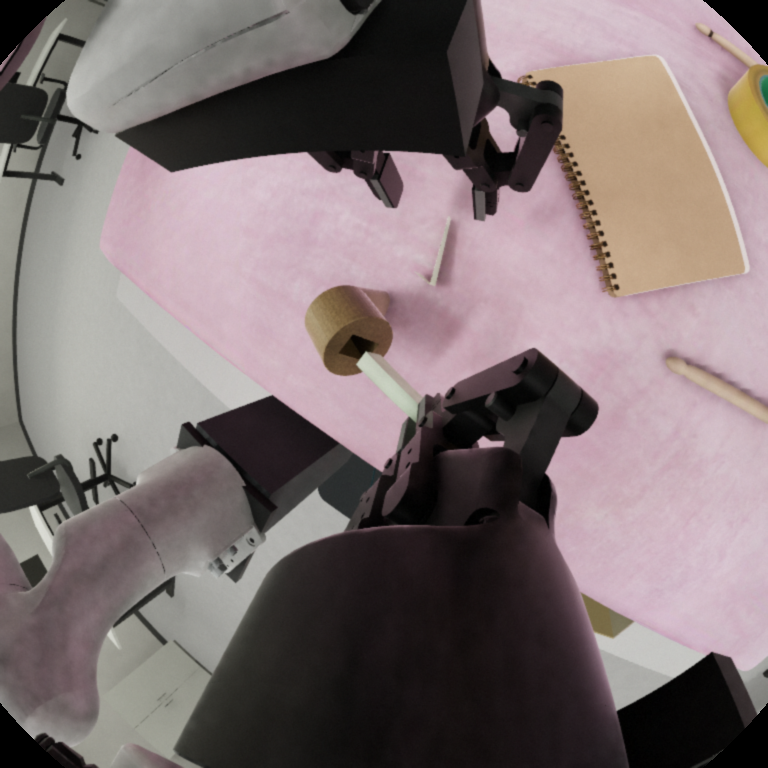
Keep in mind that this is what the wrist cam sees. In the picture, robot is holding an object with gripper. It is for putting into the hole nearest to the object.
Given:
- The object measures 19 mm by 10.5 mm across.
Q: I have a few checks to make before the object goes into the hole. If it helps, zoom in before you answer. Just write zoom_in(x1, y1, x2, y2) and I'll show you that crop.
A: zoom_in(310, 280, 470, 440)
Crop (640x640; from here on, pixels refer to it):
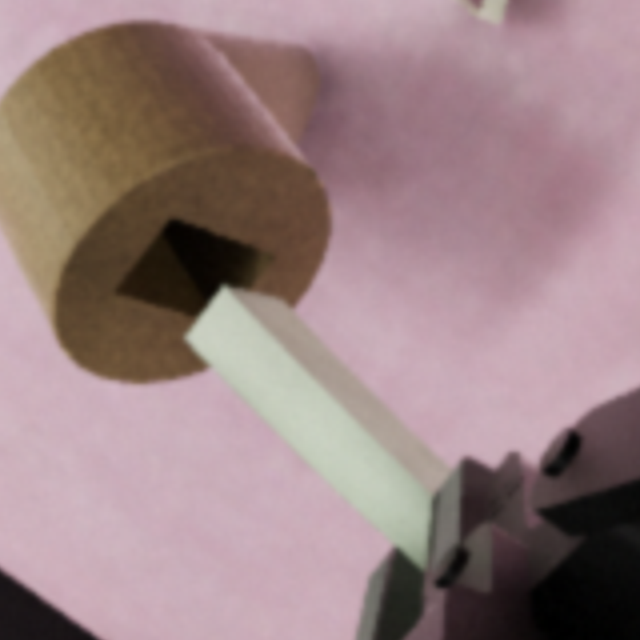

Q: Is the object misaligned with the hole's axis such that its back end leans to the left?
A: no

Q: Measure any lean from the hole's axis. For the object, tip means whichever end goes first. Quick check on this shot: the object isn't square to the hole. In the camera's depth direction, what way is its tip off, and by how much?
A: Toward the camera, 13°

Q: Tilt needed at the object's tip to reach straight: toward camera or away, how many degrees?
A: Away, 13°

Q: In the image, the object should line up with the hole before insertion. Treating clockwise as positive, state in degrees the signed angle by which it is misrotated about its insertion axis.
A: +5°

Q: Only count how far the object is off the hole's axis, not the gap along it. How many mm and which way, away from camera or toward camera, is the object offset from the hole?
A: 7 mm toward the camera.

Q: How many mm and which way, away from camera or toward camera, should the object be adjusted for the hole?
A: 7 mm away from the camera.

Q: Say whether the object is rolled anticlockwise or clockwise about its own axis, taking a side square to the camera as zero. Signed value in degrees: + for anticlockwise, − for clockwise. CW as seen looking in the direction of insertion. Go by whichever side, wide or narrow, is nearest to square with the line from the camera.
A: 14

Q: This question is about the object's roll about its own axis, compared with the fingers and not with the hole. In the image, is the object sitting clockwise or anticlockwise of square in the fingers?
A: clockwise

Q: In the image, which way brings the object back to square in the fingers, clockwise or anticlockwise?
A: anticlockwise

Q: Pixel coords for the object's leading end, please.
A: [234, 318]

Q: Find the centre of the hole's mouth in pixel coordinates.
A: [197, 273]

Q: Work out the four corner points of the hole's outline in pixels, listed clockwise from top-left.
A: [171, 217], [277, 255], [220, 324], [113, 292]

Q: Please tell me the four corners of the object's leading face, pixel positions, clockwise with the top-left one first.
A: [223, 285], [282, 299], [244, 348], [184, 339]

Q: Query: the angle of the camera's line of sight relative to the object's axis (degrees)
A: 65 degrees

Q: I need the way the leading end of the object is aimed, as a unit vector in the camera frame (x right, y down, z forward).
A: [-0.68, -0.65, 0.34]

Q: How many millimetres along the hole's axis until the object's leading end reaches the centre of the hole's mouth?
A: 17 mm

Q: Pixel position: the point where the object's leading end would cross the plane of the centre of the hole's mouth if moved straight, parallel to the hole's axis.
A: [188, 246]

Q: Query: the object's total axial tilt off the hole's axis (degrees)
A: 18 degrees
